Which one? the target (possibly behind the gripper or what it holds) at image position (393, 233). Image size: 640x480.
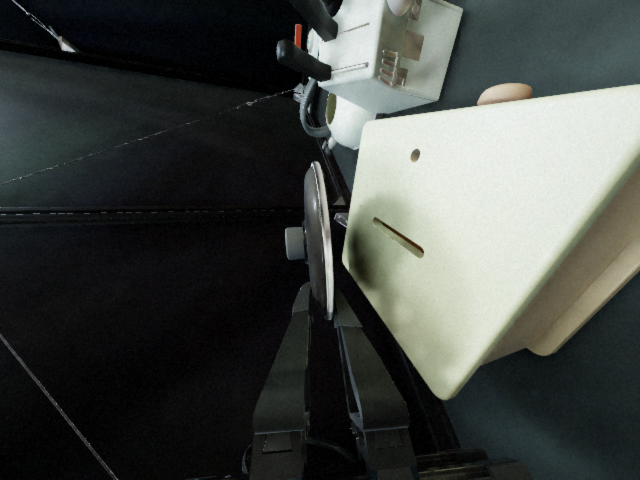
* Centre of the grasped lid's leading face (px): [323, 240]
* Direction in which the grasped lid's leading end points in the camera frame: [0.99, -0.08, 0.07]
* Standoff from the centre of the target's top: 43.3 mm
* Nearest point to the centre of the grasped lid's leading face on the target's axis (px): [339, 237]
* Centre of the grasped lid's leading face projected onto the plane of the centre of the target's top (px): [369, 237]
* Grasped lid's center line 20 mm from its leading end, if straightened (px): [300, 242]
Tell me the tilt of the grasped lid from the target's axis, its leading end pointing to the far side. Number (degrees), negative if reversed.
-13
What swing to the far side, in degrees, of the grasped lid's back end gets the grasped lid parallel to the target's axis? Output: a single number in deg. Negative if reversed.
-13
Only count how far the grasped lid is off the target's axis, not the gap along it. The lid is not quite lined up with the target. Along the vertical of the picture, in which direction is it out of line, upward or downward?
Downward
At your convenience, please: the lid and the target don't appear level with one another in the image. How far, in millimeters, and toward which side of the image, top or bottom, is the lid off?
Toward the bottom, 1.5 mm
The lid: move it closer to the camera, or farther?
Closer
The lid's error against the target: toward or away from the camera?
Away
